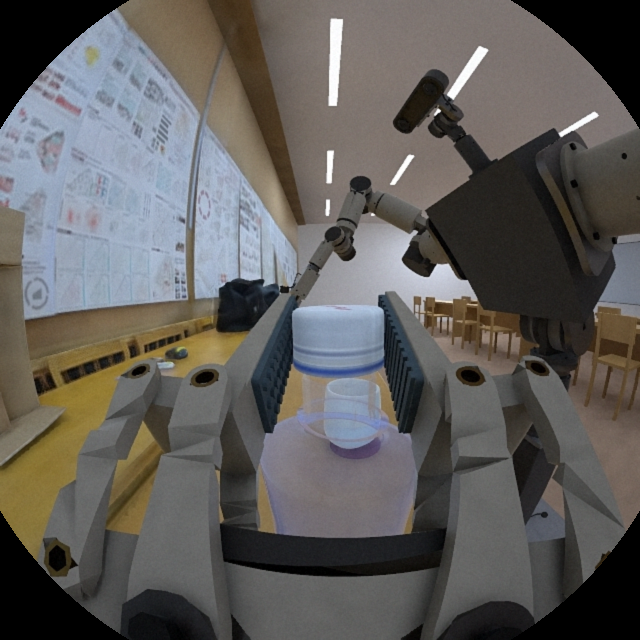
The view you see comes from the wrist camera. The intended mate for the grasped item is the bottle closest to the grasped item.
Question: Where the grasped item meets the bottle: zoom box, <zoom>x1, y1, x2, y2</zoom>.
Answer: <zoom>270, 290, 400, 420</zoom>
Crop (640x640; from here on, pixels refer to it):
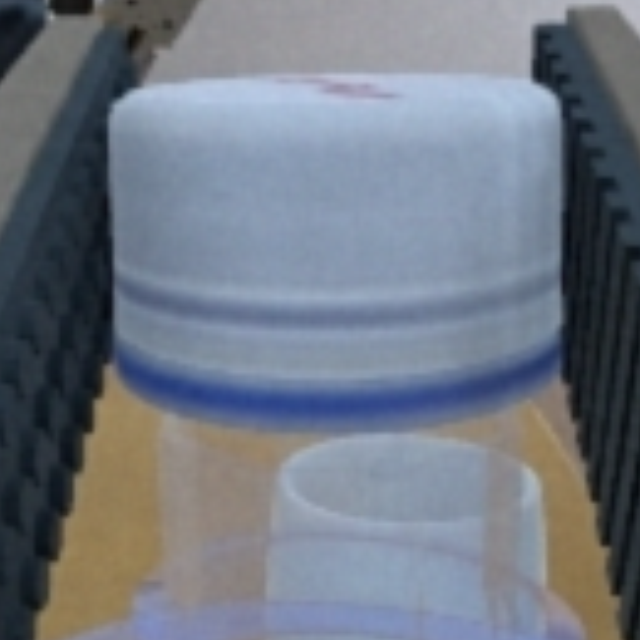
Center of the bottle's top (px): (338, 411)
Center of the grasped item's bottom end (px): (338, 361)
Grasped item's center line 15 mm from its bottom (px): (336, 165)
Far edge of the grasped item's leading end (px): (338, 307)
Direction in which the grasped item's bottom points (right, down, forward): [0.03, 0.99, 0.12]
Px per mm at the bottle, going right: 13.3
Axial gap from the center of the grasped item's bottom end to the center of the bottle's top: 3.5 mm
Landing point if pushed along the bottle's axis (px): (339, 405)
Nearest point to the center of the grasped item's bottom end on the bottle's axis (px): (337, 367)

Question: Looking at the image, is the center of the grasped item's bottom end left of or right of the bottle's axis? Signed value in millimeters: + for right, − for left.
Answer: +0.1

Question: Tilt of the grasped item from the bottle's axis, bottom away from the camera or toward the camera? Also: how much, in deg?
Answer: 0°
